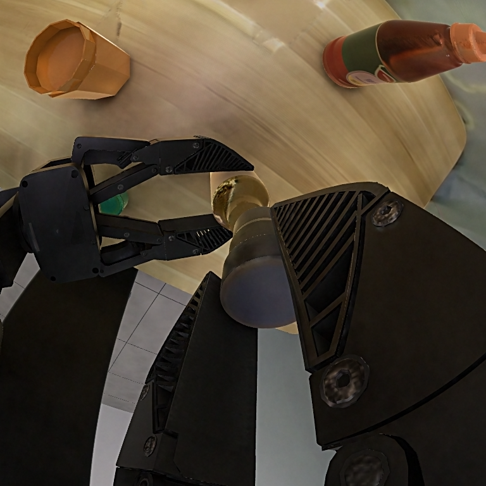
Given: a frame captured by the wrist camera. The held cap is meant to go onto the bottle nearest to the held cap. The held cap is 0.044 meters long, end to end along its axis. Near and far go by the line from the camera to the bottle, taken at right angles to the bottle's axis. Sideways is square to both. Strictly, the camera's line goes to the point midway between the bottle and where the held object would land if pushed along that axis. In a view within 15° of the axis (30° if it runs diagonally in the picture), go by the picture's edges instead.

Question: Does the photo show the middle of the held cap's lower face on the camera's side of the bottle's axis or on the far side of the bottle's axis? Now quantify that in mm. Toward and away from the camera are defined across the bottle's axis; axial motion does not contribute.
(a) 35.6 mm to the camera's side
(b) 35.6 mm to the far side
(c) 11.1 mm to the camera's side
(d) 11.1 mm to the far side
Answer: c
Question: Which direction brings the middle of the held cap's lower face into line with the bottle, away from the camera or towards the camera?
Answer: away
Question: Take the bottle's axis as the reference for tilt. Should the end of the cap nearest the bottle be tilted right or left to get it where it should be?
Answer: left
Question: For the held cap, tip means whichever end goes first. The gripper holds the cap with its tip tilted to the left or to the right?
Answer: The tip is tilted to the right.
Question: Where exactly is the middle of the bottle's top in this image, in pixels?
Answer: x=247, y=220
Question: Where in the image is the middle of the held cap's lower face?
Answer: x=261, y=231
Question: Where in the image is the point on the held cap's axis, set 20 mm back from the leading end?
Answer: x=265, y=255
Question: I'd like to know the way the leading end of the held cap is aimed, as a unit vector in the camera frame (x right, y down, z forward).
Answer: [-0.01, -0.51, 0.86]
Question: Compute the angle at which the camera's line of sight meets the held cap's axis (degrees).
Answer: 28.3°
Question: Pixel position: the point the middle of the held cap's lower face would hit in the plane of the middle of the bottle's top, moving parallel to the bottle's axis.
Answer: x=248, y=202
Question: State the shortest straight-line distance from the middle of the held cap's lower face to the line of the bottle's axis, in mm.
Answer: 12.2 mm
